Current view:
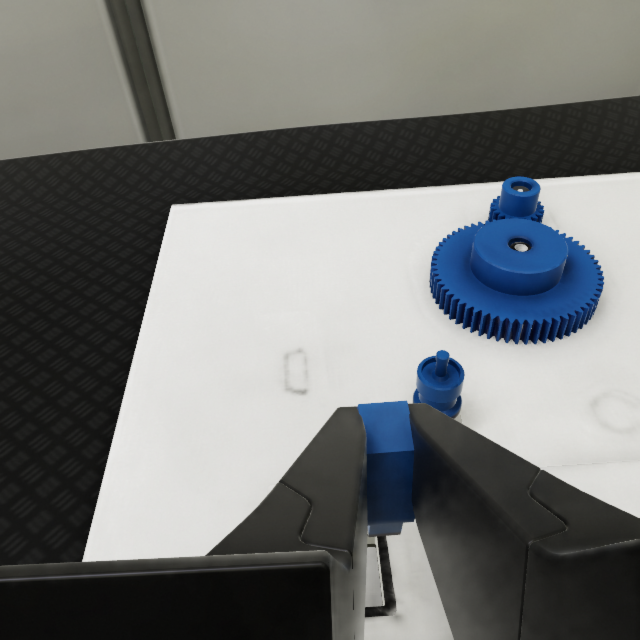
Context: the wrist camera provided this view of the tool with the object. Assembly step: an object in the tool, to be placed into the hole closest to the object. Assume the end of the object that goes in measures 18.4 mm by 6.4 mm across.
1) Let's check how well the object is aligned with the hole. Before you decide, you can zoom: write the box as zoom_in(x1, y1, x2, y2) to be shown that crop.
zoom_in(190, 300, 530, 640)
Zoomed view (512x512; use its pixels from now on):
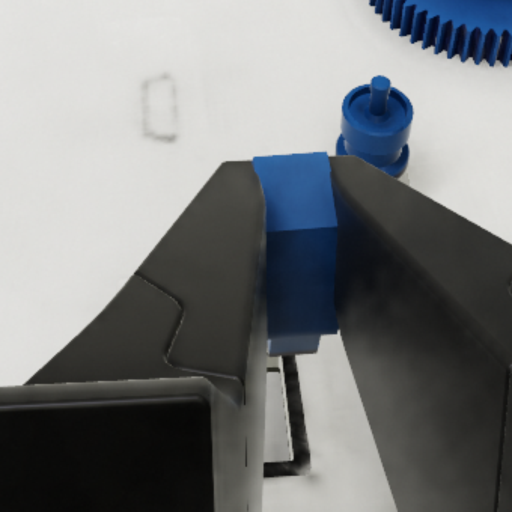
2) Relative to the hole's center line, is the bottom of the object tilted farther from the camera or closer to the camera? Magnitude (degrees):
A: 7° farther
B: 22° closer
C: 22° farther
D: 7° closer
A
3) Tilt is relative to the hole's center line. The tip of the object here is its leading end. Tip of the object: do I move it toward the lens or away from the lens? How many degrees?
Toward the lens, 7°
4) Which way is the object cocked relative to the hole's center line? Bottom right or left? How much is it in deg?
left, 2°
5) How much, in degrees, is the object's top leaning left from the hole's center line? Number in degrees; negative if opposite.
-2
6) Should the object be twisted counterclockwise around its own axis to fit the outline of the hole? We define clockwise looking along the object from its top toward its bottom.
no
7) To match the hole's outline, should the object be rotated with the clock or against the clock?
with
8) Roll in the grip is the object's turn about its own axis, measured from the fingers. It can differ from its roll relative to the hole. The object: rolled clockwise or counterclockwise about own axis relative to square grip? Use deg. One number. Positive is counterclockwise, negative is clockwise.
+2
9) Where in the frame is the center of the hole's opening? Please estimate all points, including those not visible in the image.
(264, 400)
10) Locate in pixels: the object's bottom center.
(283, 288)
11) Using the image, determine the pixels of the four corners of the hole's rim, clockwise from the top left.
(236, 346), (280, 343), (294, 460), (245, 463)
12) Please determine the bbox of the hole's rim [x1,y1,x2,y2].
[236, 343, 294, 463]
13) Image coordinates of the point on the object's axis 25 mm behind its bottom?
(295, 197)
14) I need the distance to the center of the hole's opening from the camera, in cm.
16.0 cm
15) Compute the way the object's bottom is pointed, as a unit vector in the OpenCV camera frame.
[0.02, 0.64, 0.77]
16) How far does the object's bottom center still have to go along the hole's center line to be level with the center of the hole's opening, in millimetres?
35.2 mm
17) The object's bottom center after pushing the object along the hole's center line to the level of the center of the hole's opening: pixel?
(280, 401)
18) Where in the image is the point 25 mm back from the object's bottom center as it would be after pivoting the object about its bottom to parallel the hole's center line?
(285, 175)
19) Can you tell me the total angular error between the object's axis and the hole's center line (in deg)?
7°
